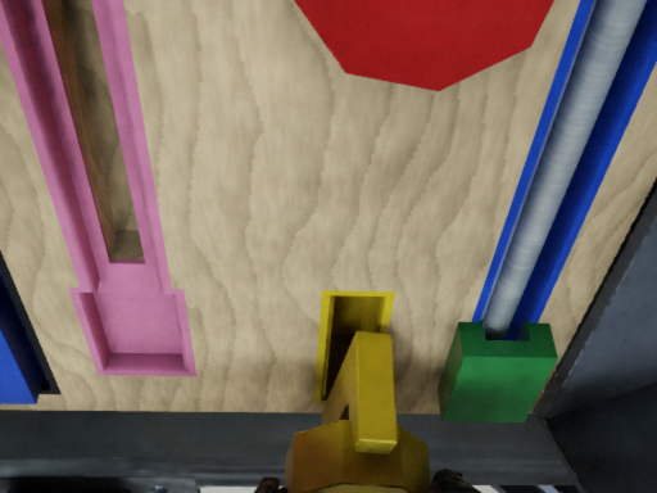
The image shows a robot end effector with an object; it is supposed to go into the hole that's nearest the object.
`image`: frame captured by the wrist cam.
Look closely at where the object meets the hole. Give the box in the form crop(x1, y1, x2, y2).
crop(200, 153, 540, 493)
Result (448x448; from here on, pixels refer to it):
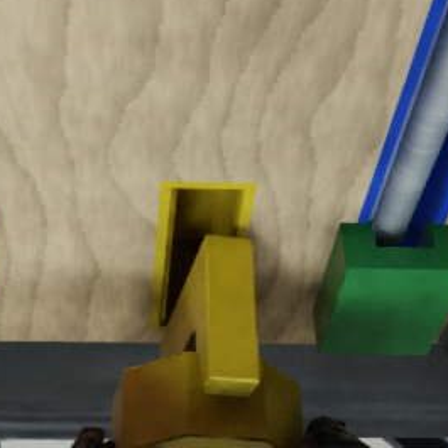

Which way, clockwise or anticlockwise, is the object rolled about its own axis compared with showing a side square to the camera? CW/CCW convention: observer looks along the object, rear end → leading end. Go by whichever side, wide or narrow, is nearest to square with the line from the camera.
clockwise

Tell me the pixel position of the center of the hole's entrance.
[197, 264]

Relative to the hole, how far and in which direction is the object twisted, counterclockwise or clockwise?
It's twisted 7.8° clockwise.

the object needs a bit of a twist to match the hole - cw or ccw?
ccw

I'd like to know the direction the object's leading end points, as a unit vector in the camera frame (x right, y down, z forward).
[0.00, -0.80, 0.60]

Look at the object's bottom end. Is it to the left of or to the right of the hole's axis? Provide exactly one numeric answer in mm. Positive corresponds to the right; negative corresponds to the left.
+0.5

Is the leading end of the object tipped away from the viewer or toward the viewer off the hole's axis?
toward

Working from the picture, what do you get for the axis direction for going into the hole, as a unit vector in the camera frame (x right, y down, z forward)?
[-0.02, -0.77, 0.63]

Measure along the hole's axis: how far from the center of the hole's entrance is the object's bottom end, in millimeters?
1.8 mm

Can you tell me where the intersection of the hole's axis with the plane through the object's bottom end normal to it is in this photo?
[198, 274]

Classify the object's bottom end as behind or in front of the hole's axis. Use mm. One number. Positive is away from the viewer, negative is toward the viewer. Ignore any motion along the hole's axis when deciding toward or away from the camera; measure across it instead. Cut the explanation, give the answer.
+6.0

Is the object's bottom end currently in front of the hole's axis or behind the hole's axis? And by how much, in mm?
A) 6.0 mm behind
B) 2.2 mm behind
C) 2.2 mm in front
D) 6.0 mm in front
A

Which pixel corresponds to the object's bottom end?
[202, 293]

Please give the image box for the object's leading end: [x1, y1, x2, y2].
[159, 233, 252, 344]

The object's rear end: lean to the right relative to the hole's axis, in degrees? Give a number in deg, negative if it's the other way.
-1.0

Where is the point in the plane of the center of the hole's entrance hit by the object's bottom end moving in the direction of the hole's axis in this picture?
[202, 284]
